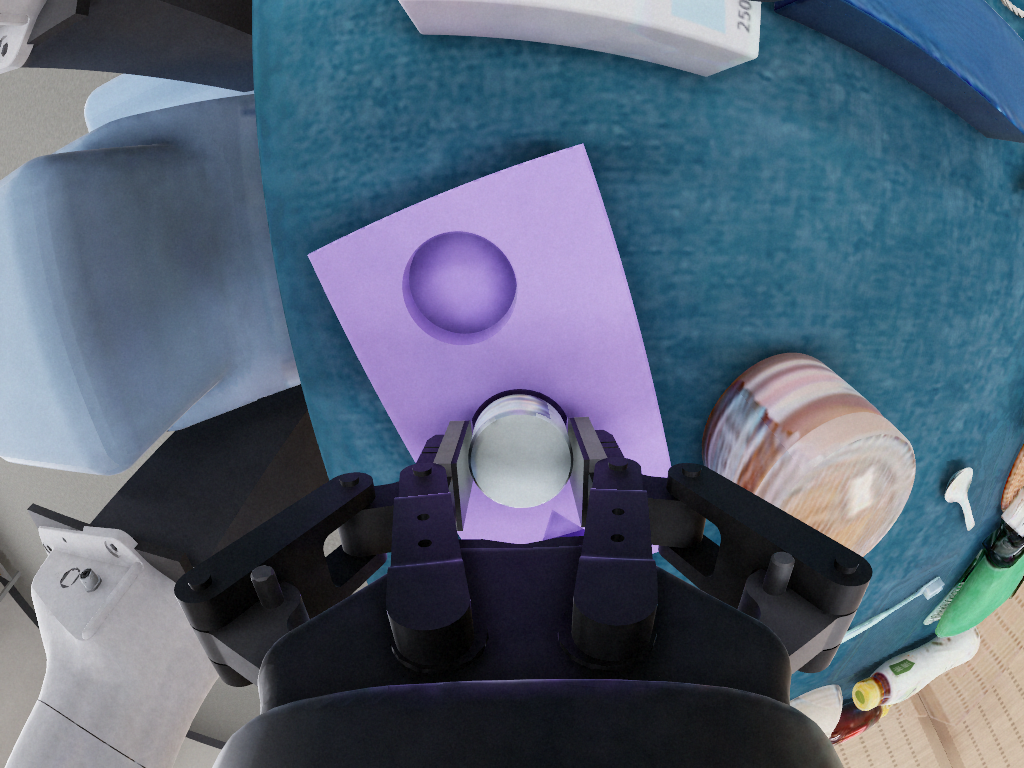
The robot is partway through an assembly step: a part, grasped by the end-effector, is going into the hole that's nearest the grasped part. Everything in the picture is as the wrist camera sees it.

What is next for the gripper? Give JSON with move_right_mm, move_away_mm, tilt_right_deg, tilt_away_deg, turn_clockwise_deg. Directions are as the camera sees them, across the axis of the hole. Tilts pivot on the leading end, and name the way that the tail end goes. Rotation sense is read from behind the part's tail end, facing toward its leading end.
{"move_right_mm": 0.1, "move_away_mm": 0.0, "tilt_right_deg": 0, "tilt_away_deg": 11, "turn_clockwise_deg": 0}
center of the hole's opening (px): (520, 435)
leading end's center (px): (520, 440)
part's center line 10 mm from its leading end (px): (520, 452)
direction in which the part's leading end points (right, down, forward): [0.00, -0.27, 0.96]
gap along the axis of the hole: 4 mm
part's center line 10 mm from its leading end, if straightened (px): (521, 457)
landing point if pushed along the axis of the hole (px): (520, 435)
